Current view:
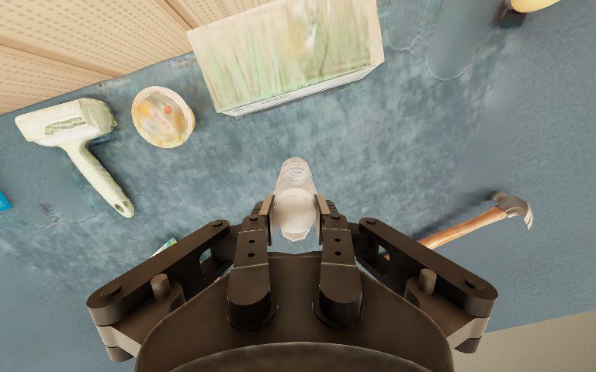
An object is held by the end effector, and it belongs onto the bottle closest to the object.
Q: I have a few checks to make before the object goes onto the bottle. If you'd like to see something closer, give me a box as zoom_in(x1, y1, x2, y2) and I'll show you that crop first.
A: zoom_in(210, 140, 340, 270)
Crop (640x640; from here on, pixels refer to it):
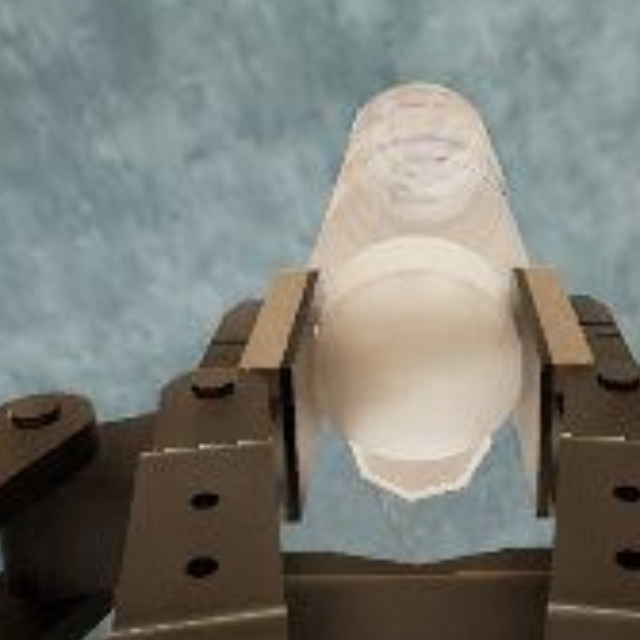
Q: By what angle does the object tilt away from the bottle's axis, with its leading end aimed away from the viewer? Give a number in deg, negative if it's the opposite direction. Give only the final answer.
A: -3
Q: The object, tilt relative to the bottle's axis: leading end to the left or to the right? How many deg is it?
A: 0 degrees
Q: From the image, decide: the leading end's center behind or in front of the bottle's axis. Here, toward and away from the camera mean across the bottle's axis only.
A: In front
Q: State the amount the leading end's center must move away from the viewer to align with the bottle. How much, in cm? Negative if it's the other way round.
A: 2.39
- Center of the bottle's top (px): x=418, y=435
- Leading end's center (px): x=417, y=329
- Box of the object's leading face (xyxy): [318, 236, 515, 415]
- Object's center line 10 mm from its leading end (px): x=417, y=358
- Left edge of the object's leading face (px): x=318, y=328
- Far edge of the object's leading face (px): x=416, y=415
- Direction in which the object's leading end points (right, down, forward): [-0.01, -0.33, 0.94]
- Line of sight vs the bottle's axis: 28 degrees
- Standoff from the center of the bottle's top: 1.09 cm
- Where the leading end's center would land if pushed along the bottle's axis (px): x=417, y=304
